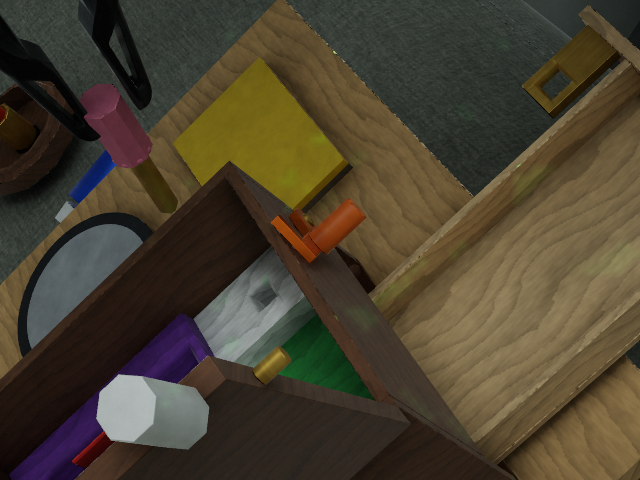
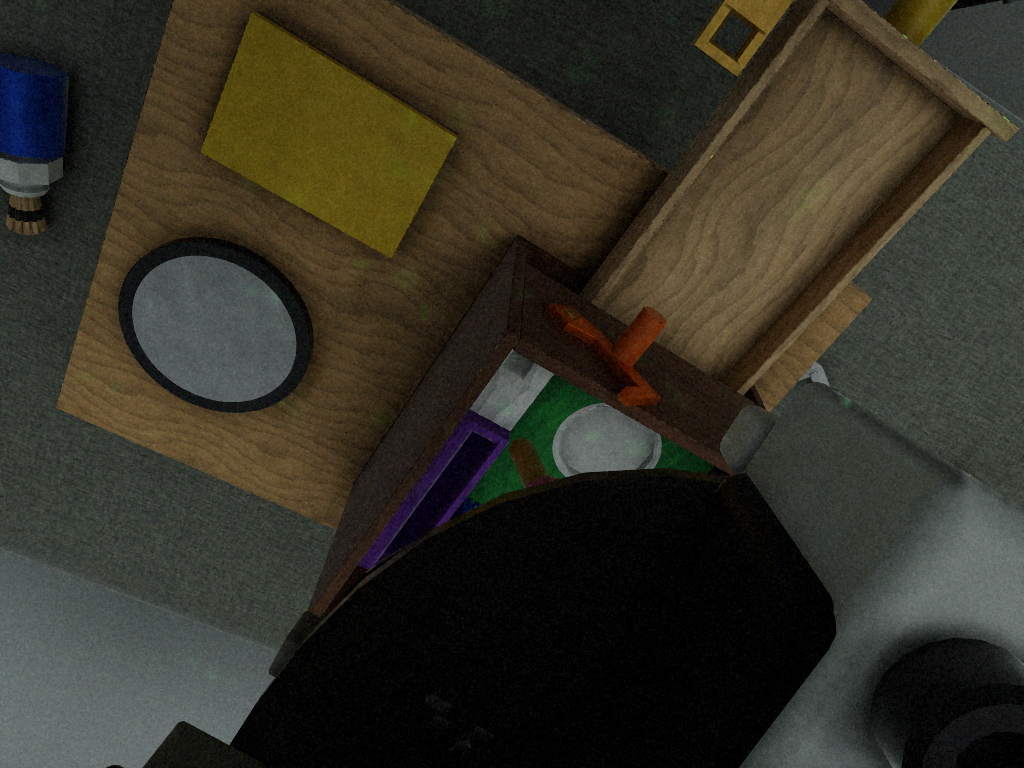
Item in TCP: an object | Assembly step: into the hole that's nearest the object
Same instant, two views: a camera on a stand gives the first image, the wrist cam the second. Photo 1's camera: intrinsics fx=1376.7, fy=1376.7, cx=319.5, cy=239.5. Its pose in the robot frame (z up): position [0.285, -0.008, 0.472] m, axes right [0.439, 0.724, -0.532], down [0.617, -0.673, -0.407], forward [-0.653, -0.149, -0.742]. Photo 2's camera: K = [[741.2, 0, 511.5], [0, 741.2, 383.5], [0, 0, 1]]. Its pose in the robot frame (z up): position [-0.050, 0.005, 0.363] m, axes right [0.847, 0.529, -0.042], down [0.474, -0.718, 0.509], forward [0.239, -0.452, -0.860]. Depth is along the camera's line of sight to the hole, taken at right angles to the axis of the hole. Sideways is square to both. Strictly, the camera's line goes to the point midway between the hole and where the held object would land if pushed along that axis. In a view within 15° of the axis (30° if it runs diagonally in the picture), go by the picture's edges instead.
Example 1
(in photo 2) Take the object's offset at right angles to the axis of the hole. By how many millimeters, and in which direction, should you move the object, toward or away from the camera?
5.6 mm away from the camera
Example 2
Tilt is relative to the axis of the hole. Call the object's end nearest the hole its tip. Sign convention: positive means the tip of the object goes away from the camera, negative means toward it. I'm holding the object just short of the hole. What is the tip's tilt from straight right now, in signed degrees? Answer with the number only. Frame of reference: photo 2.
11
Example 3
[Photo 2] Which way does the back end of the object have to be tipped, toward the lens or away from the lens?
Away from the lens
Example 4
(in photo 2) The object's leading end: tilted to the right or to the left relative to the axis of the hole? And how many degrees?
13 degrees left
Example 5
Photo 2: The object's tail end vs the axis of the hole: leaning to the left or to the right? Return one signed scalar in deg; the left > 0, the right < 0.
-13
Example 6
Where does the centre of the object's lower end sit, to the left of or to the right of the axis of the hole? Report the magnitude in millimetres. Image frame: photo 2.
1.7 mm right
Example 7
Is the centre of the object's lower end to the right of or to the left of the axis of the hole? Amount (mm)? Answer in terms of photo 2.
1.7 mm right
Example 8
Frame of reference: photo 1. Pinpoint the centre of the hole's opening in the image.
(262, 295)
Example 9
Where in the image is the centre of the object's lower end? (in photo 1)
(171, 209)
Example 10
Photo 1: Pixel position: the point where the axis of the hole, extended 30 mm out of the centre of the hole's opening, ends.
(205, 256)
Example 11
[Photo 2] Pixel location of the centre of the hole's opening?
(518, 363)
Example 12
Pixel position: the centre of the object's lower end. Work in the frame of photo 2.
(518, 444)
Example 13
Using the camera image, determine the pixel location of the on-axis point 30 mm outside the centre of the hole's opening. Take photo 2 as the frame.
(514, 413)
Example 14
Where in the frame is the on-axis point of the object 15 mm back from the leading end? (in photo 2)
(531, 470)
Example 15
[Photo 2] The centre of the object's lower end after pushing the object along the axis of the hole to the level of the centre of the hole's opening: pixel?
(524, 348)
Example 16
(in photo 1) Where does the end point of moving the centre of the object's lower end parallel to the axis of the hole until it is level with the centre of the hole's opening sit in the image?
(274, 280)
